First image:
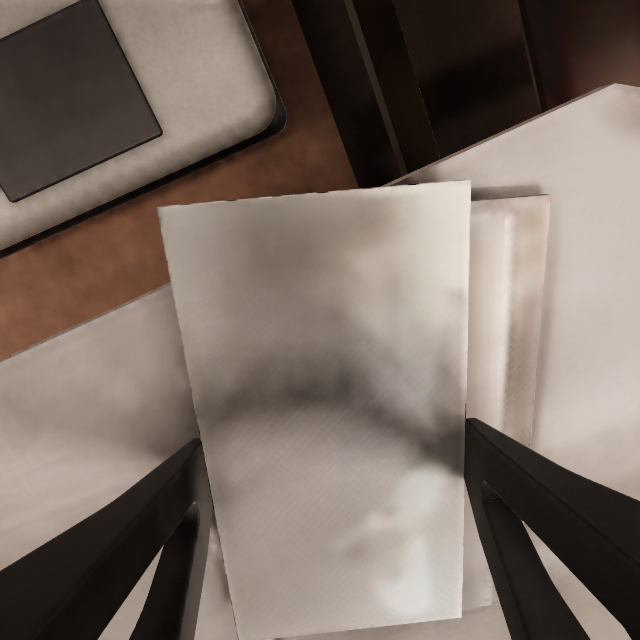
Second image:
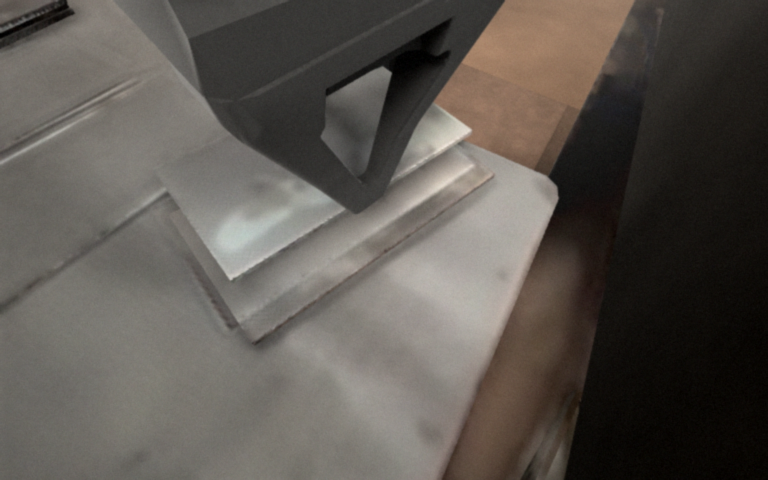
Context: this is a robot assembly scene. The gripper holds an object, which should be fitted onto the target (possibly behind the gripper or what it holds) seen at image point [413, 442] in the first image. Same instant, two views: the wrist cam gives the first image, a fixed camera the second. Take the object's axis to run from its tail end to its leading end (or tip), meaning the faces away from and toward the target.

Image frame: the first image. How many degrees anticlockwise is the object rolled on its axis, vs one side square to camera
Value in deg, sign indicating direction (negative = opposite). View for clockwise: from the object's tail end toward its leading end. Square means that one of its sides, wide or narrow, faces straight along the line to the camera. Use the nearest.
-3.4

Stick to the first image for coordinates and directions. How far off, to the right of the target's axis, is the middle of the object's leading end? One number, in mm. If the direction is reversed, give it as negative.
-18

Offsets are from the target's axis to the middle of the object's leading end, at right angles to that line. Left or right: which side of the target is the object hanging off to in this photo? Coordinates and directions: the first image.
left

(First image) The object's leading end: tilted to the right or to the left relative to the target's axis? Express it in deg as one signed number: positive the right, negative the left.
1.0

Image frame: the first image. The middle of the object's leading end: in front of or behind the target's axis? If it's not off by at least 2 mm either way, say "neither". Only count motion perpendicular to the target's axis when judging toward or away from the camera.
in front

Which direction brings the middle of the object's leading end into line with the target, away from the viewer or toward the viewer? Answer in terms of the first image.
away

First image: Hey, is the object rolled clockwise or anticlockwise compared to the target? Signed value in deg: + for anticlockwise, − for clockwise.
0.6
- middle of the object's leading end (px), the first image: (335, 441)
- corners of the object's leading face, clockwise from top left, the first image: (159, 206), (466, 179), (458, 608), (239, 632)
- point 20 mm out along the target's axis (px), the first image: (437, 495)
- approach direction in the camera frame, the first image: [-0.07, -0.32, 0.95]
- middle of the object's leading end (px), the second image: (324, 152)
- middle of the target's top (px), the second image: (344, 192)
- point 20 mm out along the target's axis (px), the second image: (343, 154)
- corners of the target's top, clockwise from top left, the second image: (166, 213), (401, 99), (496, 173), (251, 345)
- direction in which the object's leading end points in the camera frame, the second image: [-0.05, 0.54, 0.84]
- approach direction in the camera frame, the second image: [-0.07, 0.53, 0.84]
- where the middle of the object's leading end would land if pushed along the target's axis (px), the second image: (325, 158)
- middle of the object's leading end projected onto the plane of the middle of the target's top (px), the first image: (333, 434)
